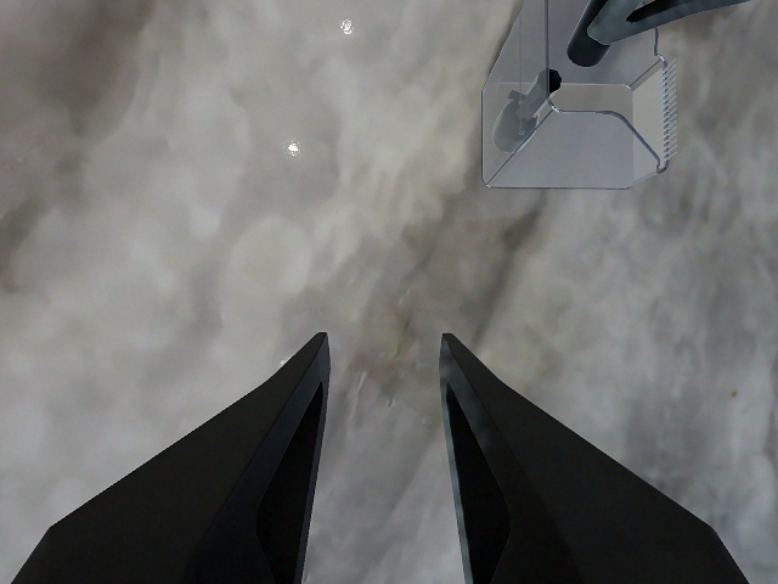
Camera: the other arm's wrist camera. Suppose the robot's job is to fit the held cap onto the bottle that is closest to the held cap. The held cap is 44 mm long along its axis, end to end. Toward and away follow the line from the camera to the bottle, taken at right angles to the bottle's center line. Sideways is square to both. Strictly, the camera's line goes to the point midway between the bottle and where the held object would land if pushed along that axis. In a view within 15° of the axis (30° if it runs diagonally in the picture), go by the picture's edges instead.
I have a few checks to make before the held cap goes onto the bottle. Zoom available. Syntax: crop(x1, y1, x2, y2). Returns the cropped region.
crop(500, 10, 630, 140)
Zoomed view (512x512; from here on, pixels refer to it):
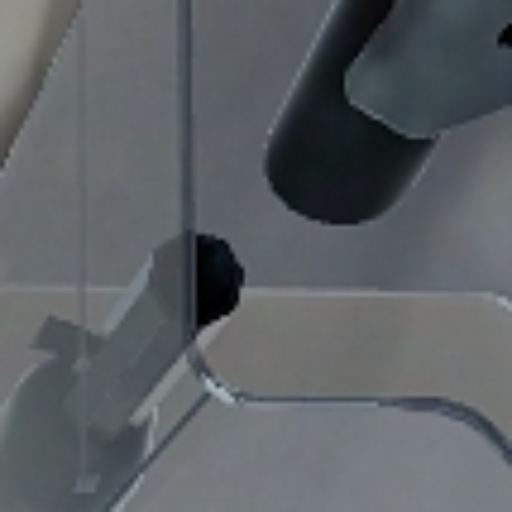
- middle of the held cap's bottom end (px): (340, 160)
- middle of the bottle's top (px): (195, 279)
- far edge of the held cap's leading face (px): (383, 106)
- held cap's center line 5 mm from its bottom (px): (356, 130)
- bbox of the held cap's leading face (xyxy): [262, 96, 417, 225]
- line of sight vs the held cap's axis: 46 degrees
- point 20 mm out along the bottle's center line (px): (257, 197)
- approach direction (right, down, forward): [-0.02, 0.03, 1.00]
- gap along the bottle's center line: 32.2 mm
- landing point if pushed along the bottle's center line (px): (230, 296)
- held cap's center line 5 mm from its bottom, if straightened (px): (360, 135)

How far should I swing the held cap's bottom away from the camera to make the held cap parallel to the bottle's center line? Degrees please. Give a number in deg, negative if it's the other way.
4

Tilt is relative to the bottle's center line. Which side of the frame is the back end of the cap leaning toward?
Left

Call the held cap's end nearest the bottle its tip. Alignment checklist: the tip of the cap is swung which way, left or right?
right
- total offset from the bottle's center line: 6.1 mm
